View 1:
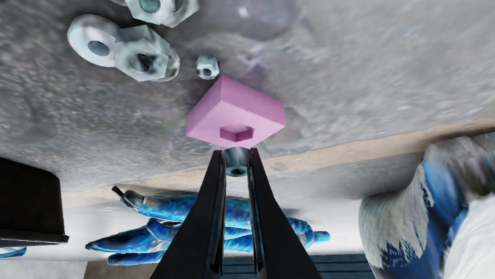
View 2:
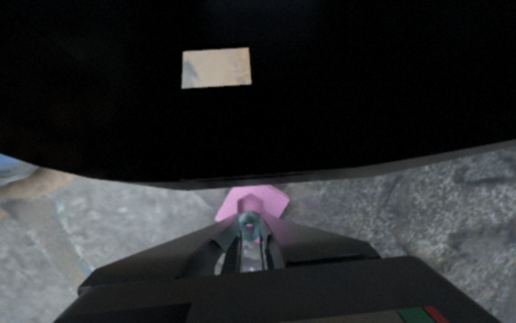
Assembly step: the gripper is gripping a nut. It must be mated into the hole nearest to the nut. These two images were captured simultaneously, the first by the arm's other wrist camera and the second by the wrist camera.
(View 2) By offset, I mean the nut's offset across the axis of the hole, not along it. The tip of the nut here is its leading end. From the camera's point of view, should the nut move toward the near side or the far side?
Toward the near side.
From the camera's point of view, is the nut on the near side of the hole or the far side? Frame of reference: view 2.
The far side.
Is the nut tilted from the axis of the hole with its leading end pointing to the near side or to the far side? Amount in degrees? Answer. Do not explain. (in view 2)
3° to the near side
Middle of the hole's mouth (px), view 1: [236, 133]
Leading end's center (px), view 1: [237, 153]
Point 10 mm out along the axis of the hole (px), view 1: [236, 148]
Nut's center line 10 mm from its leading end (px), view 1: [237, 170]
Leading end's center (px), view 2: [249, 220]
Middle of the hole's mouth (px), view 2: [250, 207]
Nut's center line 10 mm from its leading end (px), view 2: [249, 229]
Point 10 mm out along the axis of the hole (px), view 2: [249, 213]
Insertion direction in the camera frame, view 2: [-0.04, -0.12, 0.99]
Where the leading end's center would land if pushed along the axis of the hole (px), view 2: [249, 212]
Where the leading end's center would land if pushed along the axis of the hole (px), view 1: [237, 130]
